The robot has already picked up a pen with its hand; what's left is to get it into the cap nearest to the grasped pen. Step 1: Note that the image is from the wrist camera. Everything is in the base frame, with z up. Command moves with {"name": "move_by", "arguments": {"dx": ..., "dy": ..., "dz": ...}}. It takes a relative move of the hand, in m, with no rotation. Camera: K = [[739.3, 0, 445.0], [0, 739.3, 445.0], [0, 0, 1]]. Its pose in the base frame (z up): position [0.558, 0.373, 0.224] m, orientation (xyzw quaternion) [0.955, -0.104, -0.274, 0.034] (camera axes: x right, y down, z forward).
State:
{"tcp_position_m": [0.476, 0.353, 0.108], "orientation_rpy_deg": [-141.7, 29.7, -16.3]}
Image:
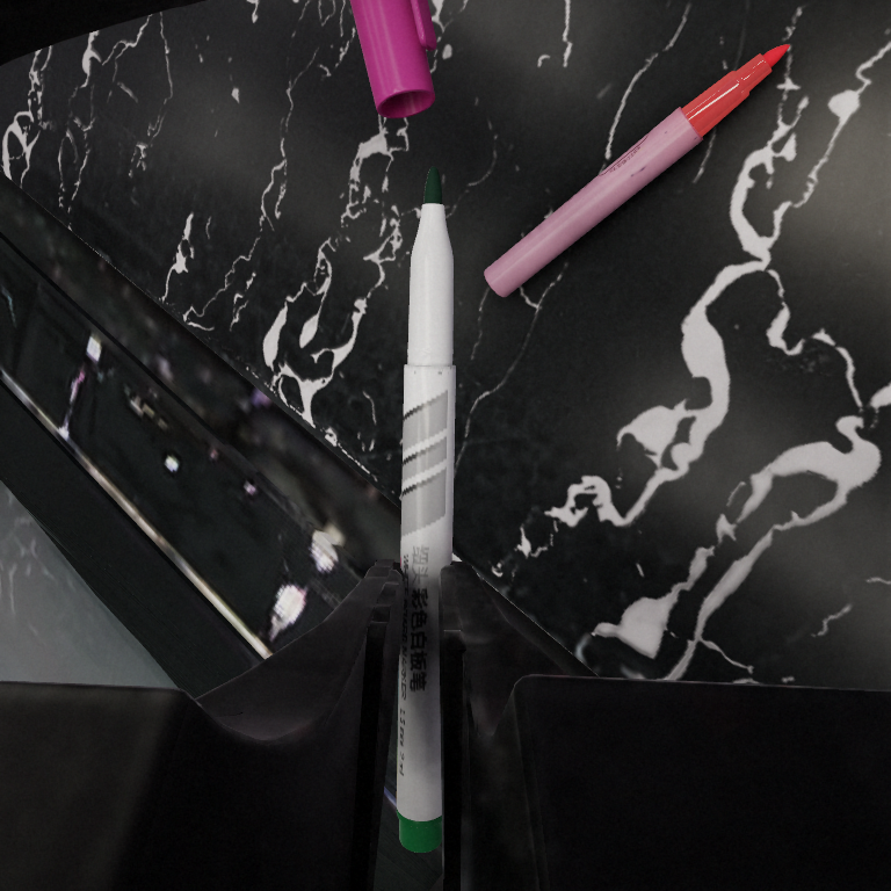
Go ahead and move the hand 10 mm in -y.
{"name": "move_by", "arguments": {"dx": 0.000, "dy": -0.010, "dz": 0.000}}
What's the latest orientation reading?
[-141.7, 29.7, -16.3]
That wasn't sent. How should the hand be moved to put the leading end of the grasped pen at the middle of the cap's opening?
{"name": "move_by", "arguments": {"dx": -0.001, "dy": 0.011, "dz": 0.004}}
